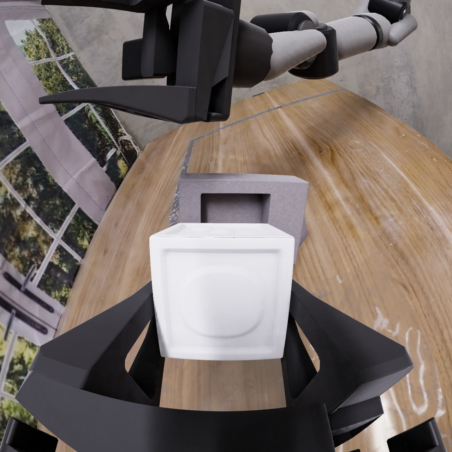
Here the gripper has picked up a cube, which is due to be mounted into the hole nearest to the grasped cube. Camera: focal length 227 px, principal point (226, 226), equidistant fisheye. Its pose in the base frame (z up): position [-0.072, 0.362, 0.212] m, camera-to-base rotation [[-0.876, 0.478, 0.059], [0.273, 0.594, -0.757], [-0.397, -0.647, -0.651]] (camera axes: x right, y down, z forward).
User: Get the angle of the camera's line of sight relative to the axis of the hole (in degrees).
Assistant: 25

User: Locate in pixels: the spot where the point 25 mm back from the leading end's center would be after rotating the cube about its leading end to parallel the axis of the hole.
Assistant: (229, 294)

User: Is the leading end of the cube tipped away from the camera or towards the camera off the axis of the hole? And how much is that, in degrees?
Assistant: 18° away

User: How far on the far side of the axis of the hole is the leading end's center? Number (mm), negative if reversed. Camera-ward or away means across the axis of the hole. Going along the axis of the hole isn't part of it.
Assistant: 0.3

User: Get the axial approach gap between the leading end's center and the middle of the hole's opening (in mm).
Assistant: 48.2

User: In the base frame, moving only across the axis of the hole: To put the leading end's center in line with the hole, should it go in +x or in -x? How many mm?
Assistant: 16.7 mm -x

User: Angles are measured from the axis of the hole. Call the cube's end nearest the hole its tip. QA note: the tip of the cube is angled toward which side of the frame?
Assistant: Right

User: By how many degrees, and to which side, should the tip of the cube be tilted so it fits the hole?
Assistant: 2° to the left

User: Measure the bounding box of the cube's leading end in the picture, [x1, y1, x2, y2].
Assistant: [178, 222, 268, 307]

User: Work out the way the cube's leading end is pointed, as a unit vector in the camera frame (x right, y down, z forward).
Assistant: [0.00, -0.10, 0.99]

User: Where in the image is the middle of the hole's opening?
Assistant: (235, 226)

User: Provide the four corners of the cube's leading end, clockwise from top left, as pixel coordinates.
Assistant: (178, 222), (268, 223), (264, 307), (181, 306)

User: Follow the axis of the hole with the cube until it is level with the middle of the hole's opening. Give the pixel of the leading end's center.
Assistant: (214, 234)

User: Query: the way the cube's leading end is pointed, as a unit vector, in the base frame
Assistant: [0.01, -0.81, -0.58]

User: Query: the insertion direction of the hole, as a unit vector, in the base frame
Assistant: [0.00, -0.96, -0.29]

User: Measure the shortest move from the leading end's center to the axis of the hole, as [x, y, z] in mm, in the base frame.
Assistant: [-16.7, 0.8, -2.5]

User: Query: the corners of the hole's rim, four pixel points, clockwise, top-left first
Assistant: (200, 193), (270, 193), (264, 255), (201, 258)
